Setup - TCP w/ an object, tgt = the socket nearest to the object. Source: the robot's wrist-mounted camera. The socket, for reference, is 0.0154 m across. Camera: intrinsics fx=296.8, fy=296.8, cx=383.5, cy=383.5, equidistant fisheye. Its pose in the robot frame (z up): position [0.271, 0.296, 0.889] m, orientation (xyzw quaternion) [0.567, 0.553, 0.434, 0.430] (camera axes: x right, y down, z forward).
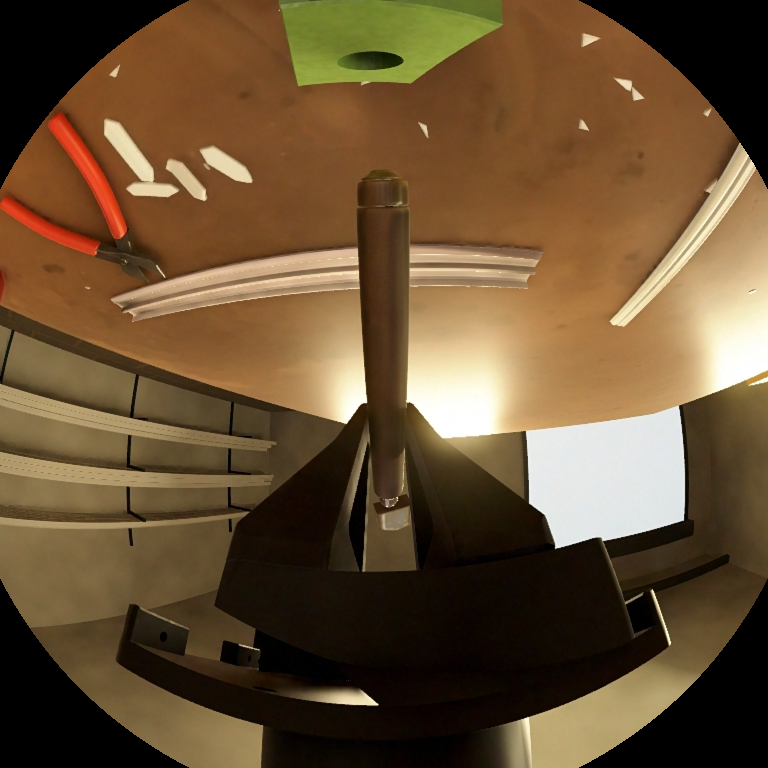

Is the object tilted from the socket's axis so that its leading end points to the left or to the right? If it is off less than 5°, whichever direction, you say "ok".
ok
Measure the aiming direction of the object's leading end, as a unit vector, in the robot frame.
[-0.77, 0.00, -0.64]
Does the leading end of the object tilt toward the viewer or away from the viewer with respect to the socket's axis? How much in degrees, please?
6° away
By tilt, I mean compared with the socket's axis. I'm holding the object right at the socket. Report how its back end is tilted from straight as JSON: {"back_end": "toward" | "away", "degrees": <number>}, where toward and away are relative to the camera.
{"back_end": "toward", "degrees": 6}
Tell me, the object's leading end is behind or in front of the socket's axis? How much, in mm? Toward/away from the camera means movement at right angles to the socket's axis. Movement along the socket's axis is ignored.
3.8 mm behind
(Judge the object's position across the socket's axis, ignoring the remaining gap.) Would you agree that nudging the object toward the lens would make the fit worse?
No
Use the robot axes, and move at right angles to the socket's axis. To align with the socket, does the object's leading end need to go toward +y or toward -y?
-y
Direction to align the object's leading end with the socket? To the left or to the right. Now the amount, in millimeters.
2.2 mm left
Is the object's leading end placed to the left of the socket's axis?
No
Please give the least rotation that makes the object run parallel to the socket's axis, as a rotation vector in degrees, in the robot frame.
[0, 6, 0]
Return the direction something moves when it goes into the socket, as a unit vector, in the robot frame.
[-0.84, 0.00, -0.55]
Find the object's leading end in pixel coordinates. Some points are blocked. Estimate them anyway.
(382, 170)
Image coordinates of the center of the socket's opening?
(370, 61)
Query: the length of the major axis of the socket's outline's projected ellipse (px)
67
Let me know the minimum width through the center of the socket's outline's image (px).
19
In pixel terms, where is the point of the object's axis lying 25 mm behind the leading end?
(384, 258)
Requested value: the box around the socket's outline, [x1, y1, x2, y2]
[336, 51, 403, 70]
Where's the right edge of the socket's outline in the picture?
(403, 61)
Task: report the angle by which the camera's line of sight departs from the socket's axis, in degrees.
70
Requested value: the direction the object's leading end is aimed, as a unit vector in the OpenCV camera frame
[-0.02, -0.81, -0.58]
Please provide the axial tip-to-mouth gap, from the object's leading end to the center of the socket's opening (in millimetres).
30.4
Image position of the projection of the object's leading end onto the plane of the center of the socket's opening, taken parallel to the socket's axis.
(379, 65)
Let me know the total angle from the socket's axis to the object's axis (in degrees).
6
